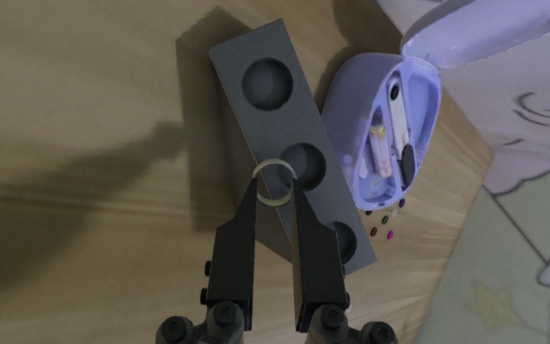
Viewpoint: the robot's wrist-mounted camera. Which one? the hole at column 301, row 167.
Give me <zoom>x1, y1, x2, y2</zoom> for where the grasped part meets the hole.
<zoom>170, 70, 380, 280</zoom>
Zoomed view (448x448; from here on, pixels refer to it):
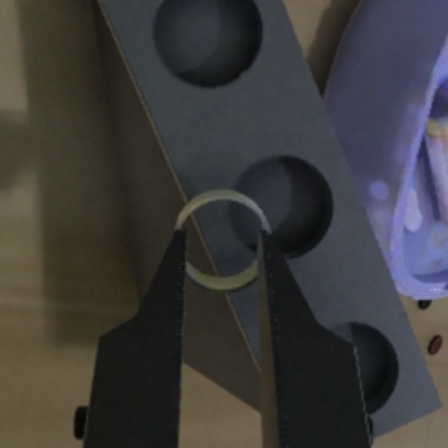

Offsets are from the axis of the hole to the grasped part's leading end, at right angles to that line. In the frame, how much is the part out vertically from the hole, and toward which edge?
5 mm, toward the bottom edge

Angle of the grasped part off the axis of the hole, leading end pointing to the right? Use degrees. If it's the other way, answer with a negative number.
4
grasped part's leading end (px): (221, 235)
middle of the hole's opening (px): (281, 208)
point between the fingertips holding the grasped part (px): (222, 232)
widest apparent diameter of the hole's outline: 107 px
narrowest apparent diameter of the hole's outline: 103 px
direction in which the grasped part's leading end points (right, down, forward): [-0.04, -0.14, 0.99]

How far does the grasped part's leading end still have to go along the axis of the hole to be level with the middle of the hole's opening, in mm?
Can't tell exactly from nearly end-on: about 0 to 18 mm. A look from the side would settle it.
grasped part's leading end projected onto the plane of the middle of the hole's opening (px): (216, 229)
